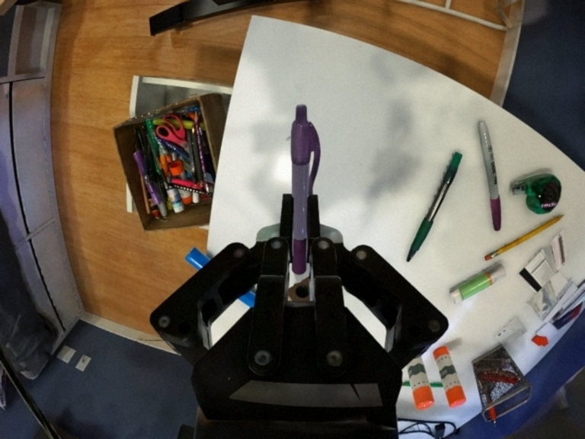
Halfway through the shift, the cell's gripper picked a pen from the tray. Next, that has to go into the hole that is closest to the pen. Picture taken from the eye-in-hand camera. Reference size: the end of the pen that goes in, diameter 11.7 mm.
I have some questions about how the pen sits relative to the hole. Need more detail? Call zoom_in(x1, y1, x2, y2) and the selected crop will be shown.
zoom_in(250, 230, 350, 330)
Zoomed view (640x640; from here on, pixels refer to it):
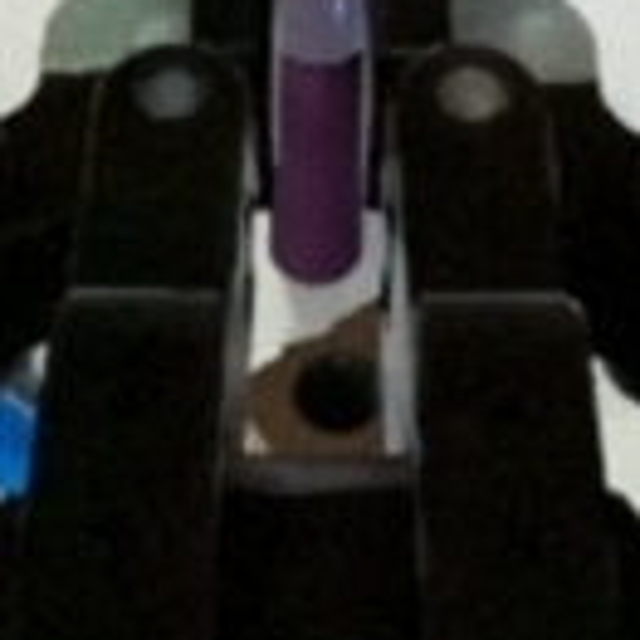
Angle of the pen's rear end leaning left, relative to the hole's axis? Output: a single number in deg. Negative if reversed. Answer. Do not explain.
-8
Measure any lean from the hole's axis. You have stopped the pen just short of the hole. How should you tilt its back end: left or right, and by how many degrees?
Left, 8°
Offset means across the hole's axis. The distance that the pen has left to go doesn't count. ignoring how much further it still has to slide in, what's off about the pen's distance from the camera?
it's too close
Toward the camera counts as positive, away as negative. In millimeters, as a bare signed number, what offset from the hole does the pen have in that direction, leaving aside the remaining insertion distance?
2.5
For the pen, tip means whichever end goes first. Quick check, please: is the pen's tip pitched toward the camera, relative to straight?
Yes
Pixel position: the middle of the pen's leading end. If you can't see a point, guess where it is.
[313, 323]
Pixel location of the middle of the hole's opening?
[338, 392]
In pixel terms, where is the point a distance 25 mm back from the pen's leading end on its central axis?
[316, 199]
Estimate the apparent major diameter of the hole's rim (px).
86
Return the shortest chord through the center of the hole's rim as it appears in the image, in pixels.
77
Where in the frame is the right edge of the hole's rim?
[380, 382]
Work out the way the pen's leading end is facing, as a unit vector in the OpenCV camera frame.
[0.01, 0.75, 0.67]
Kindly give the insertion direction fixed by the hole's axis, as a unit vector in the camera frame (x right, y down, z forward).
[0.12, 0.62, 0.77]
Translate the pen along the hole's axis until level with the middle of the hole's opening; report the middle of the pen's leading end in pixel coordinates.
[334, 409]
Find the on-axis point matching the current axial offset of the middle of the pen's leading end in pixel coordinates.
[318, 304]
